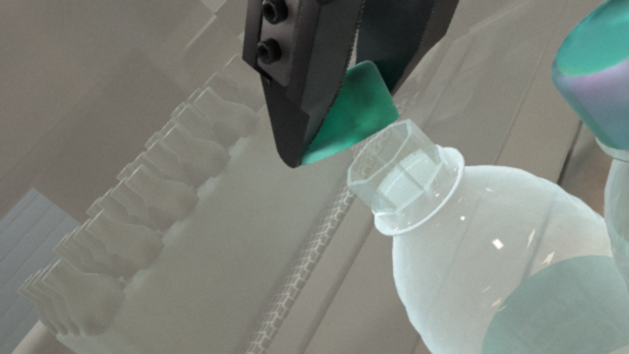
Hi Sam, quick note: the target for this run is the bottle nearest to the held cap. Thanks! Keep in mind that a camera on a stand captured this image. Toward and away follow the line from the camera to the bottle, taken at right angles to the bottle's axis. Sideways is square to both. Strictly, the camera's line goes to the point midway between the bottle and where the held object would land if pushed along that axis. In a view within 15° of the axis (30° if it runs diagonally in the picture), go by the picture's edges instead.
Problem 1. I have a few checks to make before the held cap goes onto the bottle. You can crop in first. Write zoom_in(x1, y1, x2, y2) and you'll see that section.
zoom_in(280, 50, 480, 250)
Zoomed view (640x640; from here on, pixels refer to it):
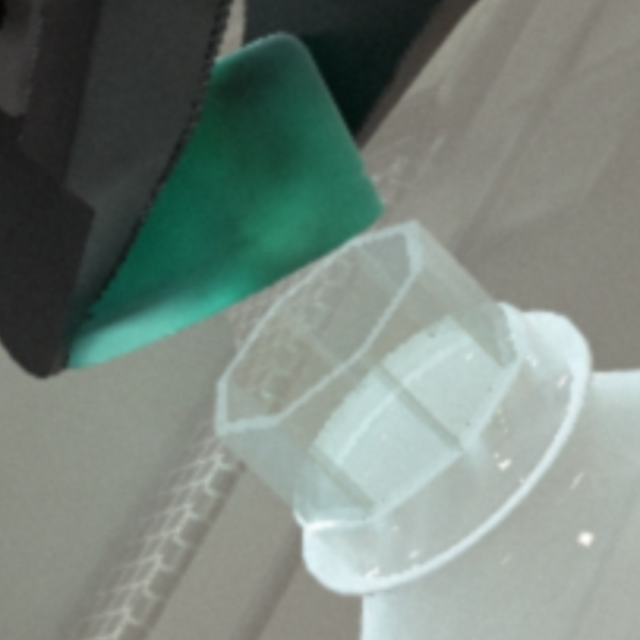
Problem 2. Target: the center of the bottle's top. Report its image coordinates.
[315, 326]
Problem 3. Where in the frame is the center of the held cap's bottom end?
[224, 290]
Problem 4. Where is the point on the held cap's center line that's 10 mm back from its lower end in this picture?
[173, 186]
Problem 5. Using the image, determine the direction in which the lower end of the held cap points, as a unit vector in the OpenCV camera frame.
[0.45, 0.89, 0.12]
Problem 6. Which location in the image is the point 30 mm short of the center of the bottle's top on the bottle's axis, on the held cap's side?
[71, 84]
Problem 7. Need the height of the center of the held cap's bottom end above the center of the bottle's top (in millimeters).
7.8 mm
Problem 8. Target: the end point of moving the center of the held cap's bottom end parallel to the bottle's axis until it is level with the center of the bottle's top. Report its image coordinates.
[284, 350]
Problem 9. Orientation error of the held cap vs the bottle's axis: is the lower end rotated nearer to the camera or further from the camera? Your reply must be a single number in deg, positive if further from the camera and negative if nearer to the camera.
-12
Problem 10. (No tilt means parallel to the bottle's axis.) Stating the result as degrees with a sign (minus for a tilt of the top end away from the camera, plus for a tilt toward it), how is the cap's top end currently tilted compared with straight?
-12°
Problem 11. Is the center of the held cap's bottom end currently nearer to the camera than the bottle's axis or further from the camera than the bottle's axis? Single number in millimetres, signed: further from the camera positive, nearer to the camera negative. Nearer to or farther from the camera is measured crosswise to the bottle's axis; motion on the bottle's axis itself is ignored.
1.3
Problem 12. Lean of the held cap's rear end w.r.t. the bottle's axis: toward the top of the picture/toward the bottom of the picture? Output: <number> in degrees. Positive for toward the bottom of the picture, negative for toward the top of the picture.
-19
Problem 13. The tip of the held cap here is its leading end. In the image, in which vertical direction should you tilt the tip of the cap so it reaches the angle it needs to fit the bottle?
Up
